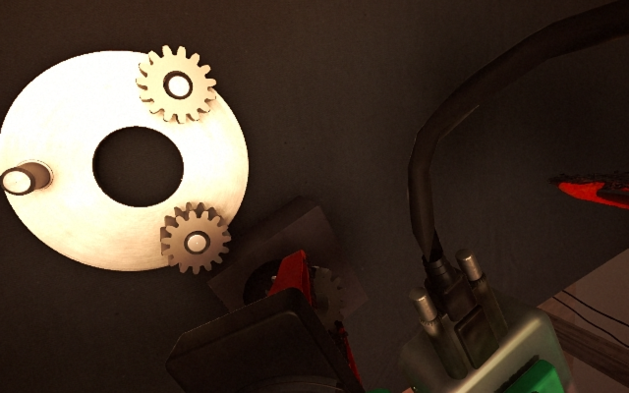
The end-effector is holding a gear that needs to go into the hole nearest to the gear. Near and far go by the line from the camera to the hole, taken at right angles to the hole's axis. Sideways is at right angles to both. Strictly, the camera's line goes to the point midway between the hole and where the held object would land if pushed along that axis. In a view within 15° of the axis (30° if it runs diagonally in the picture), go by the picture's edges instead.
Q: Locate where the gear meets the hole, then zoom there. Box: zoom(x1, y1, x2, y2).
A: zoom(170, 203, 360, 393)
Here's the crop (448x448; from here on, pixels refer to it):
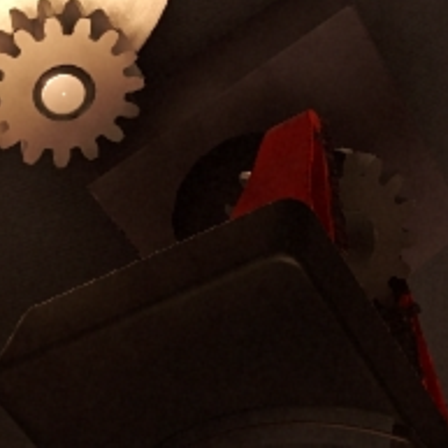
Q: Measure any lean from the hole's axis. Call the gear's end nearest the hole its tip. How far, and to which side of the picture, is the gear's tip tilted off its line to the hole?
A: 16.2° to the left
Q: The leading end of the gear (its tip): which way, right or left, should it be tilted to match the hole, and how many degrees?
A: Right, 16.2°
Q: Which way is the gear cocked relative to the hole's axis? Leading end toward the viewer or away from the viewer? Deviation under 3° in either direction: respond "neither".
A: Away
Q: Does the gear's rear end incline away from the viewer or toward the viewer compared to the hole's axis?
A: Toward
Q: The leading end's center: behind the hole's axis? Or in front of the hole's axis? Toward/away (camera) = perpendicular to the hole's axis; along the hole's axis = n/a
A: In front
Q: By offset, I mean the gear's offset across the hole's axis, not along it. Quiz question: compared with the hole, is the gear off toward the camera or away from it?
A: Toward it
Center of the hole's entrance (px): (250, 206)
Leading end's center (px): (293, 222)
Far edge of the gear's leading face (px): (336, 276)
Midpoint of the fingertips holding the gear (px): (336, 202)
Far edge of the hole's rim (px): (289, 258)
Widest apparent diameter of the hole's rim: 162 px
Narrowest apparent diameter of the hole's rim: 133 px
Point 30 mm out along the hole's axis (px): (286, 256)
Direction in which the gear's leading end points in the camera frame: [-0.58, 0.05, 0.82]
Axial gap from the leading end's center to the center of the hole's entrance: 29.2 mm
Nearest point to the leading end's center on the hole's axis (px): (285, 255)
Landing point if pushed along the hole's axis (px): (257, 176)
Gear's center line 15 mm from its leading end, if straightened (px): (316, 250)
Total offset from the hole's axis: 9.3 mm
